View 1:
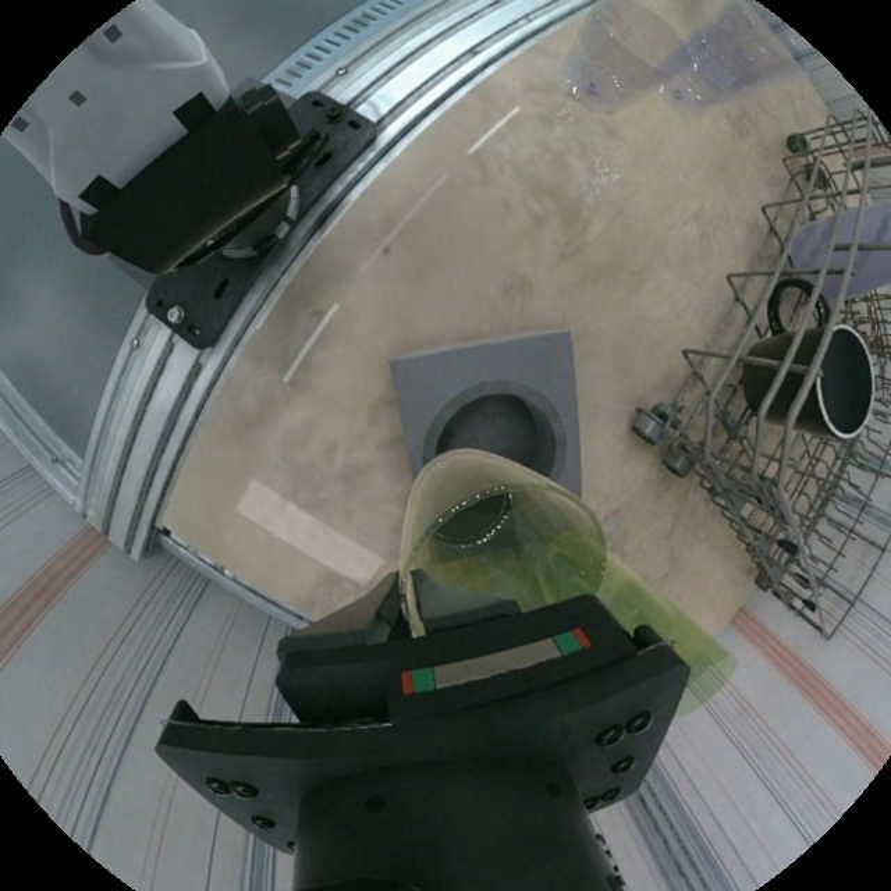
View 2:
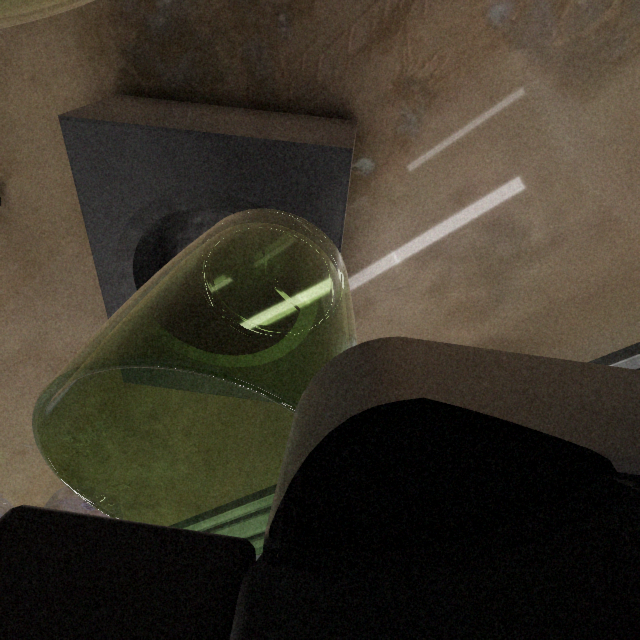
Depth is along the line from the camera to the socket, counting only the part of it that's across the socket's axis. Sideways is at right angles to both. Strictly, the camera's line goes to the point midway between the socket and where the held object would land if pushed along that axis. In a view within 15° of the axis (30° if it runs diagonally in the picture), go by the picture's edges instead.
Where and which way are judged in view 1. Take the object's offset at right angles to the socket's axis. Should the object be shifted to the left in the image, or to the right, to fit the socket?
It should be shifted to the right.
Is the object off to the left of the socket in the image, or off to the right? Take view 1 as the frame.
It's off to the left.
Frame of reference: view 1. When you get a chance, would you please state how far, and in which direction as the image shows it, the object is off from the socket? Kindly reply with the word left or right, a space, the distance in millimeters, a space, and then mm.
left 24.3 mm
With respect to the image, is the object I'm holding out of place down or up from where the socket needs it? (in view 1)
down
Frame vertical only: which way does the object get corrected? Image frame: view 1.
Toward the top
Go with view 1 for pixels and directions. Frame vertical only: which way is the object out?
Toward the bottom
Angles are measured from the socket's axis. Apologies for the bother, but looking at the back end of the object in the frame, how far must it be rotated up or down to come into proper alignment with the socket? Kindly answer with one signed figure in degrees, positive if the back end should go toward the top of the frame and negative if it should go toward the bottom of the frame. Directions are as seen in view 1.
-3°
